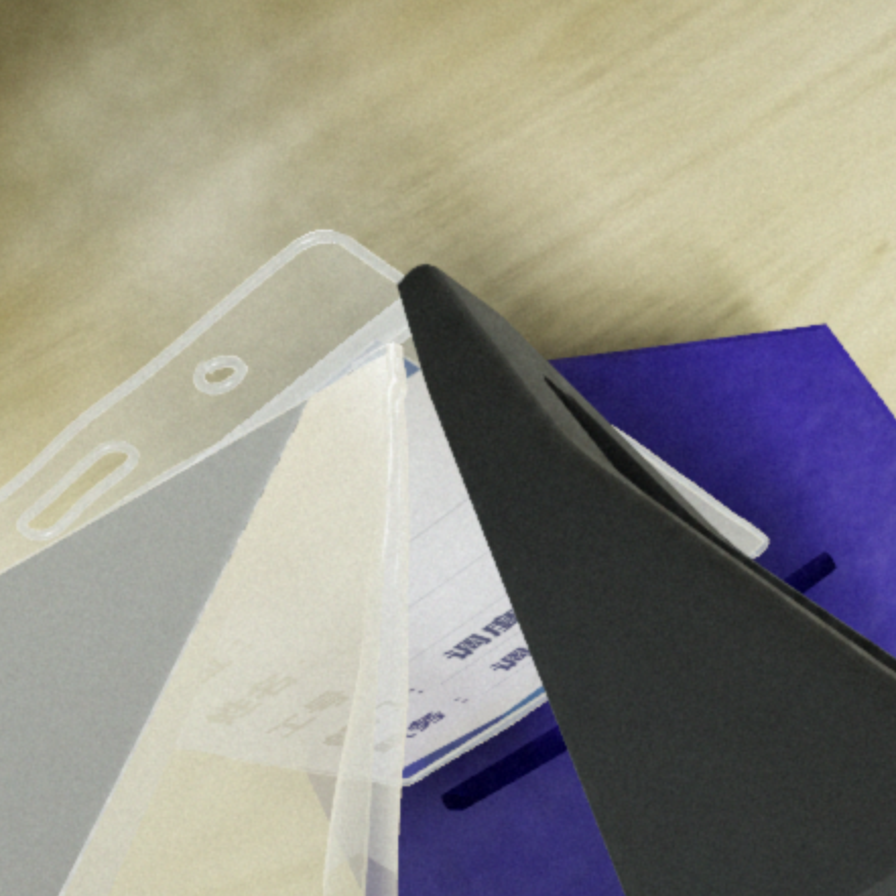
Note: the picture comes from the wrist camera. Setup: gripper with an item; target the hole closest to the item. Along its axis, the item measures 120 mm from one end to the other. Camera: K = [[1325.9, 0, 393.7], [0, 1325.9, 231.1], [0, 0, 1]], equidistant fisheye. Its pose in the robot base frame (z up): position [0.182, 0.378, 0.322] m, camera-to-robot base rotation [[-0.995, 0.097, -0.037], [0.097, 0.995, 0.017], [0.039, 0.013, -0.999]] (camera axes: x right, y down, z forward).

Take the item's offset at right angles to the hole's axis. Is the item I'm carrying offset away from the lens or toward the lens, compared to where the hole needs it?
It's offset away from the lens.

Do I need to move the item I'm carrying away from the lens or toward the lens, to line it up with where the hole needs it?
I need to move it toward the lens.

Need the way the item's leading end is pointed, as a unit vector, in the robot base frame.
[-0.52, 0.48, -0.70]

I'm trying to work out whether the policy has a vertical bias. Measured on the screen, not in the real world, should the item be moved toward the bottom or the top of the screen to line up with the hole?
Bottom

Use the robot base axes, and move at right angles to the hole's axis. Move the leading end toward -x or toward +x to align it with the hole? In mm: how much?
5.5 mm -x

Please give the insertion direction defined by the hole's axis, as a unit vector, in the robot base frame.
[-0.43, 0.44, -0.79]

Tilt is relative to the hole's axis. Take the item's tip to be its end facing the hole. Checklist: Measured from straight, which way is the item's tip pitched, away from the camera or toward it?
The tip is pitched 7.5° toward the camera.

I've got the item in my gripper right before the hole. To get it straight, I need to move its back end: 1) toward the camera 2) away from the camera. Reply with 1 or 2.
1

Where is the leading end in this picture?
(583, 674)

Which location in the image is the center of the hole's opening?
(635, 692)

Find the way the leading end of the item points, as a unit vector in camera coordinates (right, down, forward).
[0.54, 0.42, 0.73]

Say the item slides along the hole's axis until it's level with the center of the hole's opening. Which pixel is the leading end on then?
(598, 678)

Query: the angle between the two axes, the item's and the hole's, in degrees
7.6

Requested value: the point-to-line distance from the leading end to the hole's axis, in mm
7.1
